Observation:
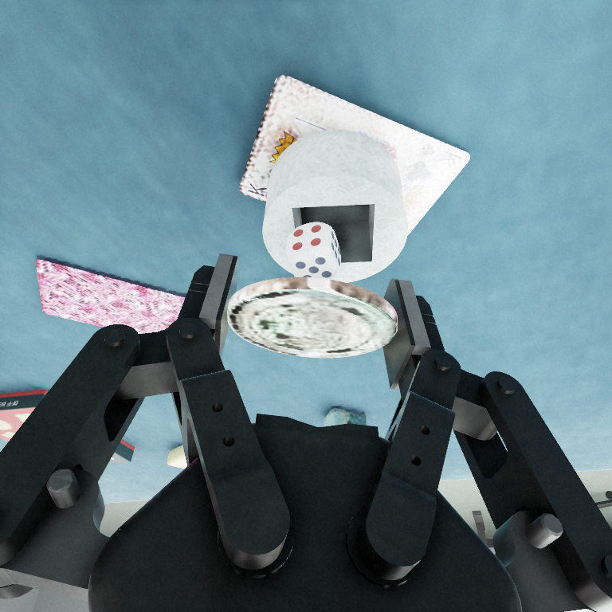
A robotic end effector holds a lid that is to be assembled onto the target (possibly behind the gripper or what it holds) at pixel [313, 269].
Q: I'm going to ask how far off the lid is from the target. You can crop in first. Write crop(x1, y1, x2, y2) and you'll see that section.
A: crop(160, 170, 430, 440)
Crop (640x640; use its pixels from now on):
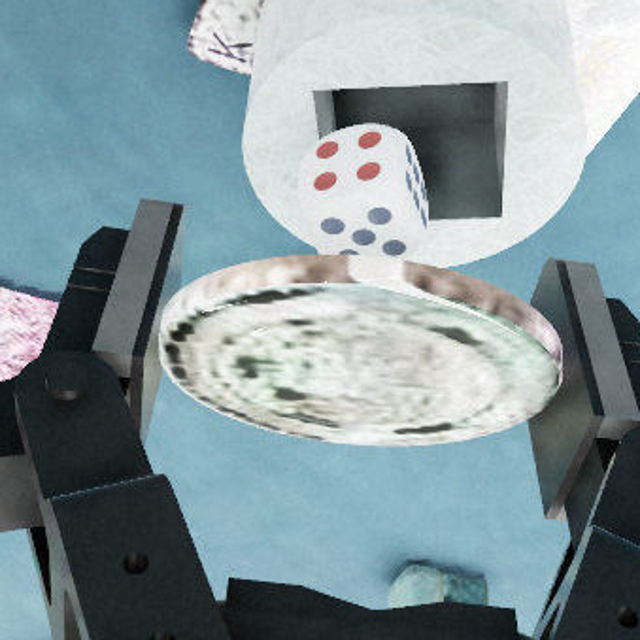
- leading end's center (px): [358, 355]
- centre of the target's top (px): [363, 236]
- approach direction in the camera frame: [0.04, -0.79, 0.61]
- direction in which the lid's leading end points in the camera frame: [0.08, -0.89, 0.44]
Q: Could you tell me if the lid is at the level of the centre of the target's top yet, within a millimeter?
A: no
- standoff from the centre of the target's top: 20 mm
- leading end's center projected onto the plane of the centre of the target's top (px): [362, 257]
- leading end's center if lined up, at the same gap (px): [360, 336]
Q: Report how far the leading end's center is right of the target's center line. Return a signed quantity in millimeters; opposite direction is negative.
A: 0
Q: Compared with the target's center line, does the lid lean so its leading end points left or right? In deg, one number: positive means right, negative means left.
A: 2
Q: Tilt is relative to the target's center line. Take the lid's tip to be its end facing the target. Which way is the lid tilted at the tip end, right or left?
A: Right
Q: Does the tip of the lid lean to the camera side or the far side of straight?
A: It leans to the camera side, by 11°.
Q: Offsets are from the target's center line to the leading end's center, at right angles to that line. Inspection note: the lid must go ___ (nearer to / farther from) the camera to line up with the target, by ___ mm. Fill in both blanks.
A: Nearer to, 5 mm
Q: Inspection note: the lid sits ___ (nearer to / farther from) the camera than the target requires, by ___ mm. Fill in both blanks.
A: Farther from, 5 mm
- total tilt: 12 degrees
